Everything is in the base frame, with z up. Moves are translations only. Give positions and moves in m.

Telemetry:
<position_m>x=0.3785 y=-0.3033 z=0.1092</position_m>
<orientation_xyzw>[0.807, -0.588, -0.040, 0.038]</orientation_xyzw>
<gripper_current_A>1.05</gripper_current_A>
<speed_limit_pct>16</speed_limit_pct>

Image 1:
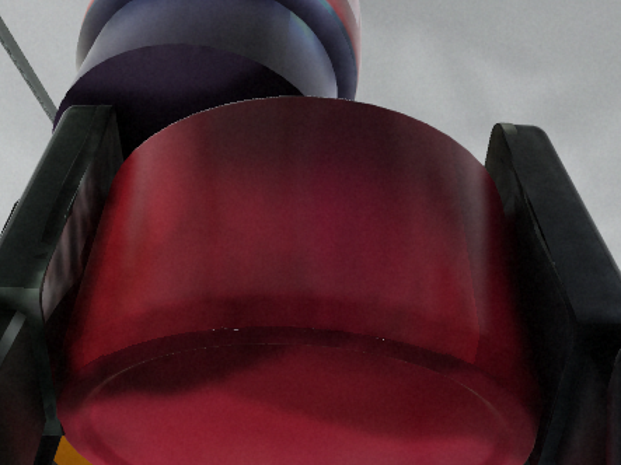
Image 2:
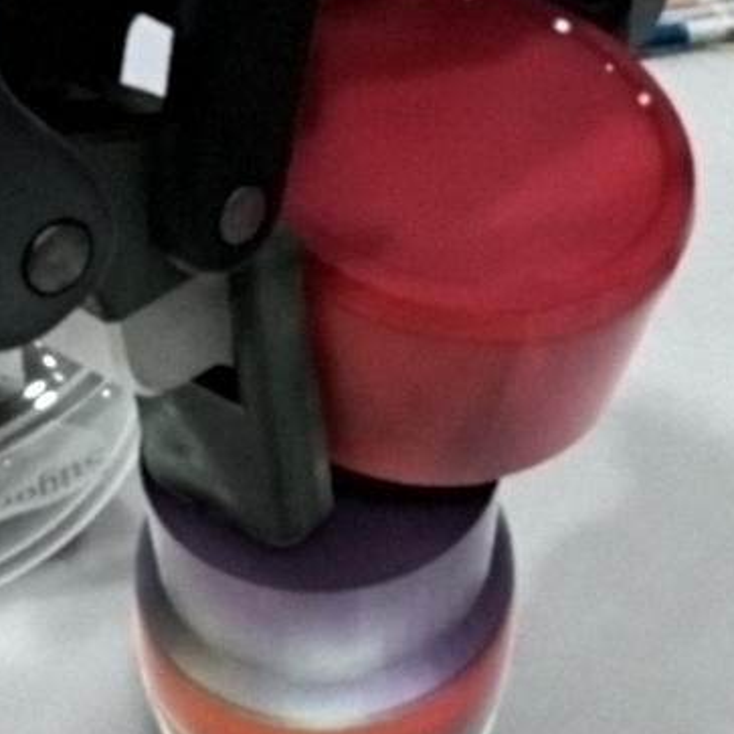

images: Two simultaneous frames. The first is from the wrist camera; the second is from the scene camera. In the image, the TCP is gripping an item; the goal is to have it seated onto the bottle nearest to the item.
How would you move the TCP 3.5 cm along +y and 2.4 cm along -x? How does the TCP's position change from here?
x=-0.0240 y=0.0350 z=0.0000
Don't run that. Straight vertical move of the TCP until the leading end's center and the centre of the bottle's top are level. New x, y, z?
x=0.3785 y=-0.3033 z=0.0979
